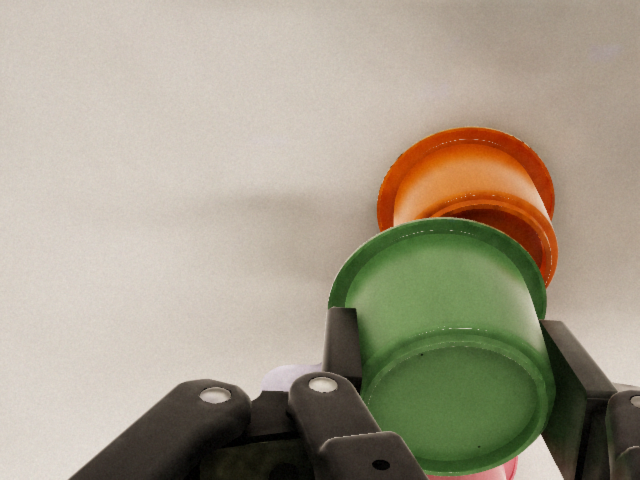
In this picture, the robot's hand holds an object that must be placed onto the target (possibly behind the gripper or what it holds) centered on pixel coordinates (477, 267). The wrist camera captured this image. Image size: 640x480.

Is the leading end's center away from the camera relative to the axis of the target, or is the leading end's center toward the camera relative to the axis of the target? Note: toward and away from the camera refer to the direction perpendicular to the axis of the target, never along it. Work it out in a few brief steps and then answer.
Leading end at [435, 308], target at [477, 267]
Gap along the axis ≈ 5.2 mm
Pushed straight on, it lands at [433, 296]
Its miss has a component of 21.7 px away from the camera
Scale that way ≈ 3.21 px/mm
Offset = 21.7 / 3.21 = 6.8 mm
Final answer: Away
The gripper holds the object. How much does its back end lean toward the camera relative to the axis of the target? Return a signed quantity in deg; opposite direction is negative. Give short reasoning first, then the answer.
If it were straight, the object would be seen about 36° from end-on
It's seen about 37° from end-on
Its back end leans 37 - 36 = 1° away from the camera, so its leading end points toward the camera
Final answer: -1
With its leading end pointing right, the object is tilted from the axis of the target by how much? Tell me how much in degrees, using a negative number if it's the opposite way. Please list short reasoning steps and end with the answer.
Leading end at [435, 308]
30 mm back along its center line: [449, 390]
If it were straight, that would be at [445, 389]
The difference has a component of 4.2 px right
At about 4.61 px/mm, that's 4.2 / 4.61 = 0.9 mm
Its back end leans asin(0.9 / 30) = 2° that way, so its leading end points left
Final answer: -2
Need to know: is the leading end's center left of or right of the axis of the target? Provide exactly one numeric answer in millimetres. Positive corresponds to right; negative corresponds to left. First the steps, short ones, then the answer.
Leading end at [435, 308], target at [477, 267]
Gap along the axis ≈ 5.2 mm
Pushed straight on, it lands at [433, 296]
Its miss has a component of 48.4 px left
Scale that way ≈ 3.94 px/mm
Offset = 48.4 / 3.94 = 12.3 mm
Final answer: -12.3
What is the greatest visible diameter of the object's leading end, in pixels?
217 px
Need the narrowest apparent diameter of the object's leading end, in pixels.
172 px
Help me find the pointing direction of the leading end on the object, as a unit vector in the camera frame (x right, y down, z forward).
[0.03, -0.52, 0.85]
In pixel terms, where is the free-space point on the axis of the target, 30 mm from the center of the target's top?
[494, 342]
